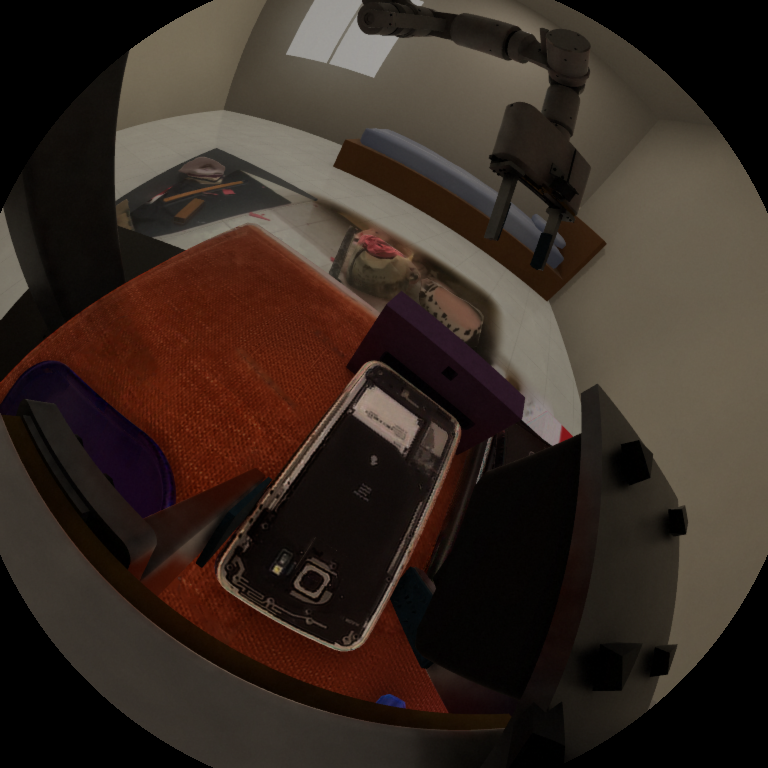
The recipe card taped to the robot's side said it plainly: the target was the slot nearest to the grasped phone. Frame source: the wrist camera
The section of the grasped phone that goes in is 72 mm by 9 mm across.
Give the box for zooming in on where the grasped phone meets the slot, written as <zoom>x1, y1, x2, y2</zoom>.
<zoom>160, 220, 620, 680</zoom>
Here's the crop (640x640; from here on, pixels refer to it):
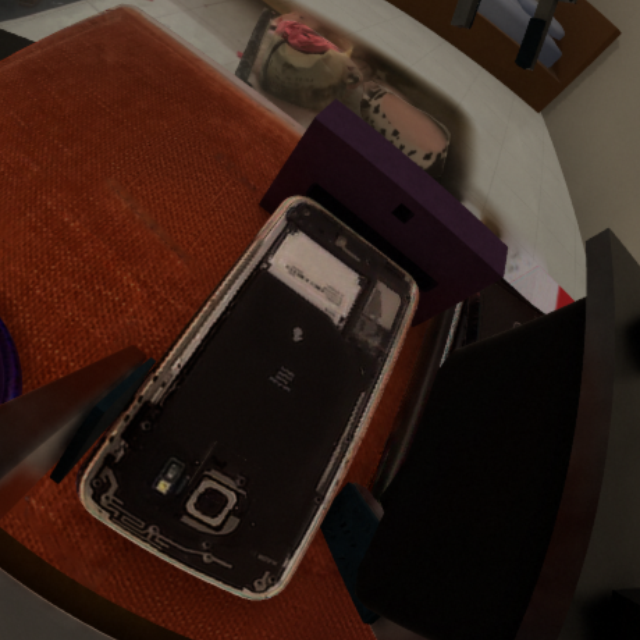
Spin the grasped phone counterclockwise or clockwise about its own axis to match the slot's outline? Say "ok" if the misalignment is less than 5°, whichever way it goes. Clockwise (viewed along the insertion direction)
ok
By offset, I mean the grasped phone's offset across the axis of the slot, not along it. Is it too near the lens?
Yes
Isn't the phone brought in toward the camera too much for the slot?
Yes
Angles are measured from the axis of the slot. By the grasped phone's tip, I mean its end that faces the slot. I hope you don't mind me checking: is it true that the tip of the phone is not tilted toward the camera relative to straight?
No
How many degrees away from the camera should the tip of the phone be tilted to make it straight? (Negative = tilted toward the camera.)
3°
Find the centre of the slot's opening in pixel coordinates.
x=373, y=240
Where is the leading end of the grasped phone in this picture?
x=358, y=241
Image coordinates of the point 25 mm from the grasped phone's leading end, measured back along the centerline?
x=335, y=283
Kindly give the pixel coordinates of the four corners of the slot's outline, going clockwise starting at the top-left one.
x=314, y=181, x=439, y=284, x=425, y=293, x=303, y=194
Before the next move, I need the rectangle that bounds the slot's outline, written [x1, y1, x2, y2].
[303, 181, 439, 293]
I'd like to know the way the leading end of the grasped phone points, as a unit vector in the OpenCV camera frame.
[0.44, -0.64, 0.63]
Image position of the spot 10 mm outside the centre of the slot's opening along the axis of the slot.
x=365, y=254
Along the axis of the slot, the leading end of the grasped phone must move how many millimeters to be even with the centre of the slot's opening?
7 mm
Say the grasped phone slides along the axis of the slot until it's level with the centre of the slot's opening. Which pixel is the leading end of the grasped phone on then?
x=364, y=231
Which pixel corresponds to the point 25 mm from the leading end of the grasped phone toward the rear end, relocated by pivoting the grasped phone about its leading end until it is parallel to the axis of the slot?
x=335, y=280
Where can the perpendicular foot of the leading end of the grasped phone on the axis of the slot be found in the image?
x=367, y=249
